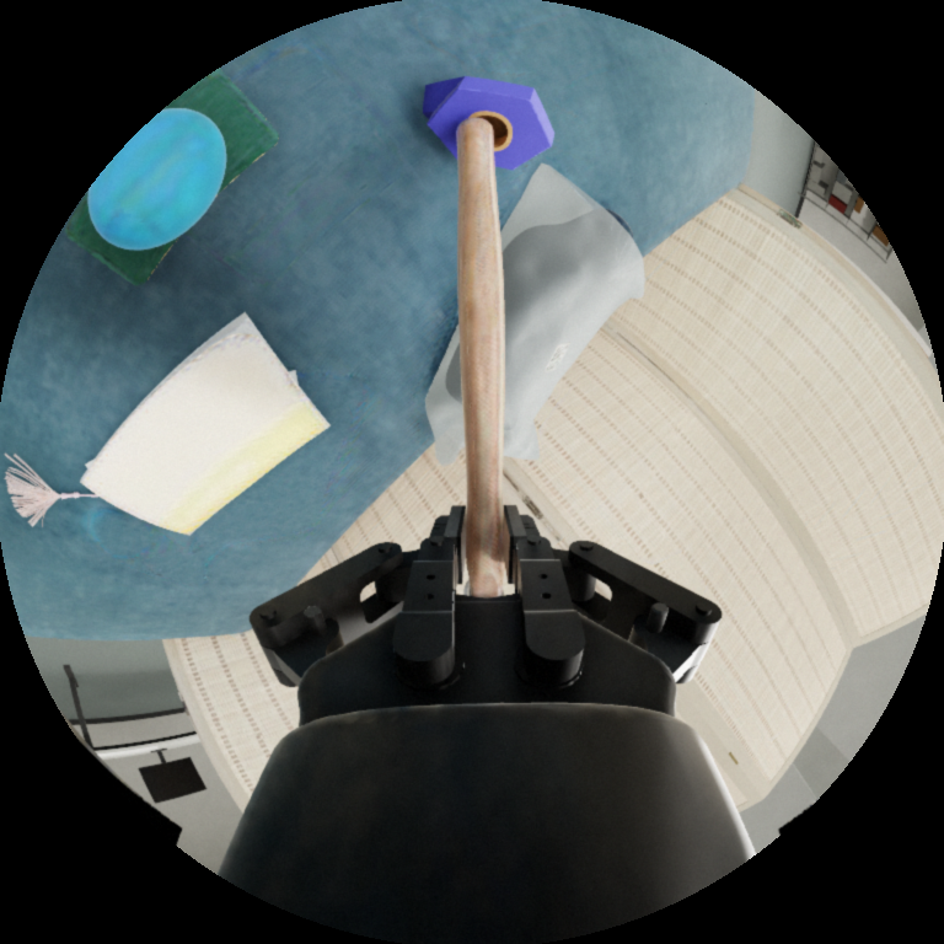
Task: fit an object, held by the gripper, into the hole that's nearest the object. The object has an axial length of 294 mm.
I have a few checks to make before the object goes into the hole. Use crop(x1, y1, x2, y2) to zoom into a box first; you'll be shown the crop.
crop(400, 80, 560, 240)
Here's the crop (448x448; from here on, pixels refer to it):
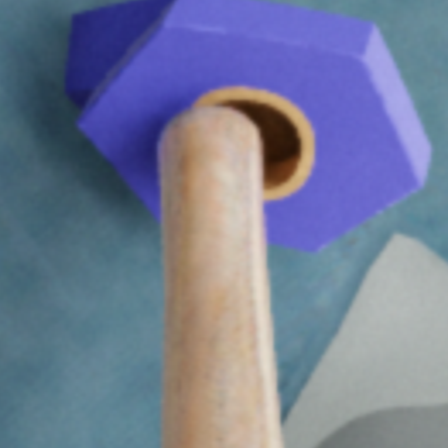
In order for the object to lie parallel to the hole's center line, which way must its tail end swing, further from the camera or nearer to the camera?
Further
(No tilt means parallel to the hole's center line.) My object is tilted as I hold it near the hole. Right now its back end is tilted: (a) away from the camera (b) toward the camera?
b
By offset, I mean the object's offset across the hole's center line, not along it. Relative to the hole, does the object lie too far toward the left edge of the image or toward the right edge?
It lies too far toward the left edge.
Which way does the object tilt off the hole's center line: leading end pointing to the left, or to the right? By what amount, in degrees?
Left, 14 deg
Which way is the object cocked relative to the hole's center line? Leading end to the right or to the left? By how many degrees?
Left, 14 deg
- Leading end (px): [209, 146]
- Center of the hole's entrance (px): [248, 146]
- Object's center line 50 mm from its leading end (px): [215, 296]
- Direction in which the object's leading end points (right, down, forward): [-0.02, -0.99, -0.14]
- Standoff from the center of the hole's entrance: 0.2 cm
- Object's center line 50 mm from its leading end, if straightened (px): [150, 292]
